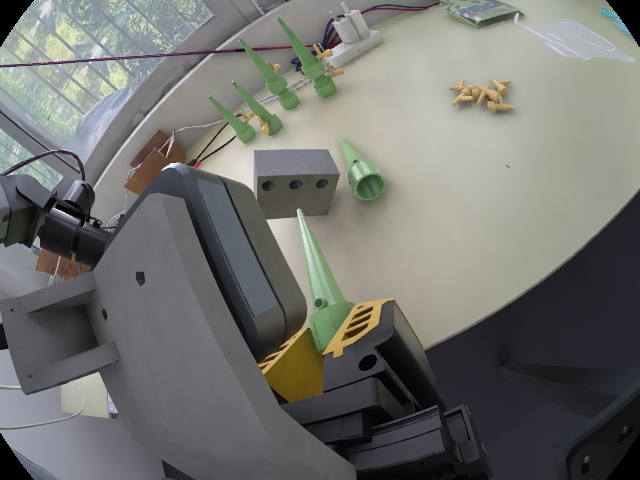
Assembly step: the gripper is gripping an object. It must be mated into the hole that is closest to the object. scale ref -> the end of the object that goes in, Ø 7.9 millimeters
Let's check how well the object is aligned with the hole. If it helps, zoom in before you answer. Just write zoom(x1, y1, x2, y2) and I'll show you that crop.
zoom(240, 160, 340, 260)
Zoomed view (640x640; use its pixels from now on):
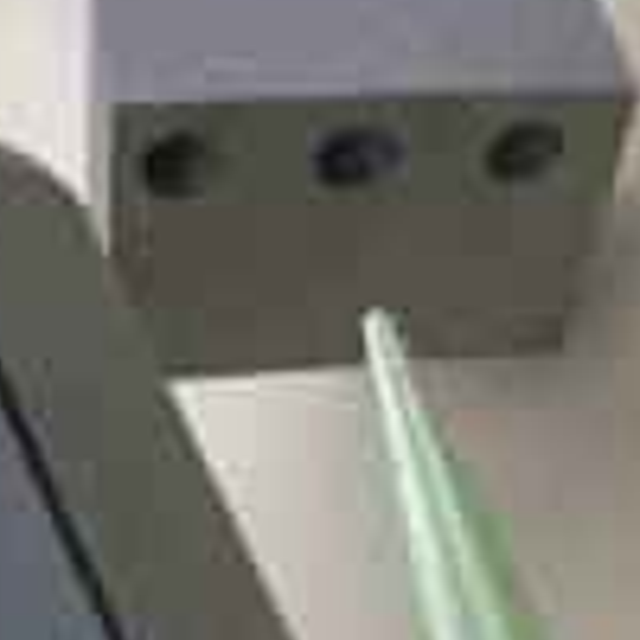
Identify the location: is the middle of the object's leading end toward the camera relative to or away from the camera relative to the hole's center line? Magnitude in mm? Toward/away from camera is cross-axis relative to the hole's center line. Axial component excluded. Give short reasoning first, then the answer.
Leading end at (375, 315), hole at (356, 157)
Gap along the axis ≈ 25.7 mm
Pushed straight in, it lands at (335, 173)
Its miss has a component of 9.2 px away from the camera
Scale that way ≈ 5.72 px/mm
Offset = 9.2 / 5.72 = 1.6 mm
Answer: away, 1.6 mm
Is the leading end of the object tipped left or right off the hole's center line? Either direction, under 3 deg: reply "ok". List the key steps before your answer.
Leading end at (375, 315)
30 mm back along its center line: (439, 516)
If it were straight, that would be at (433, 517)
The difference has a component of 6.5 px right
At about 9.36 px/mm, that's 6.5 / 9.36 = 0.7 mm
Its back end leans asin(0.7 / 30) = 1° that way, so its leading end points left
Answer: ok
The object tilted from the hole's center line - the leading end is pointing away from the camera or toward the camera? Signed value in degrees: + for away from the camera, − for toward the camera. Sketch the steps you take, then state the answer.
If it were straight, the object would be seen about 48° from end-on
It's seen about 49° from end-on
Its back end leans 49 - 48 = 1° away from the camera, so its leading end points toward the camera
Answer: -1
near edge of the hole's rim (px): (347, 128)
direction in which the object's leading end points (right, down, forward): [-0.28, -0.79, 0.55]
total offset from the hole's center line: 3.5 mm
